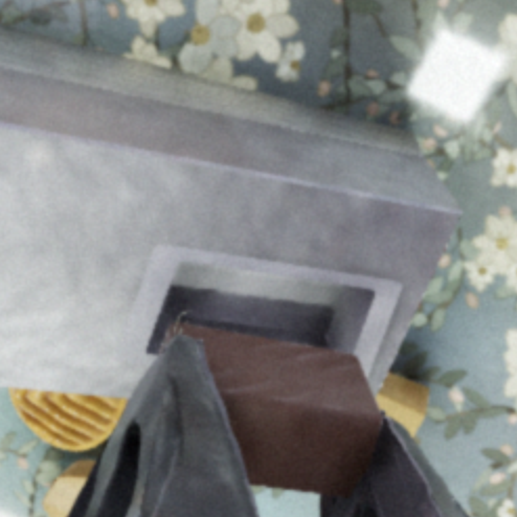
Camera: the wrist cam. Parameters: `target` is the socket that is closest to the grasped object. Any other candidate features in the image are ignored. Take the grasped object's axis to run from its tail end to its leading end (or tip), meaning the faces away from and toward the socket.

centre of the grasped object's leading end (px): (252, 370)
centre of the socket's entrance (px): (264, 321)
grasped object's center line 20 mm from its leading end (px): (271, 442)
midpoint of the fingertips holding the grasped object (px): (271, 403)
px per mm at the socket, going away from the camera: 4.5
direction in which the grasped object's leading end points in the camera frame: [-0.17, -0.57, 0.80]
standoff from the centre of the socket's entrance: 1.09 cm
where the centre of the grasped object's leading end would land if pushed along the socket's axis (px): (239, 332)

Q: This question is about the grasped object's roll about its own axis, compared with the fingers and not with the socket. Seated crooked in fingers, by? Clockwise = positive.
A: -14.1°

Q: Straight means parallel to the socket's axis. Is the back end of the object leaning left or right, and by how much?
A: Left, 2.3°

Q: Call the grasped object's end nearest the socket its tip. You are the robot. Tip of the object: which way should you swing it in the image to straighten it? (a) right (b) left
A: b

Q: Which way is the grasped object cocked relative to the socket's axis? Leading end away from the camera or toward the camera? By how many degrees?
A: away, 6.6°

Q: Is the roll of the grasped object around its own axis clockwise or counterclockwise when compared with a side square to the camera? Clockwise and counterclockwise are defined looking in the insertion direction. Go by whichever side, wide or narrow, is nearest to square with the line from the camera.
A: clockwise
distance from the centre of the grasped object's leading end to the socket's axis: 0.48 cm
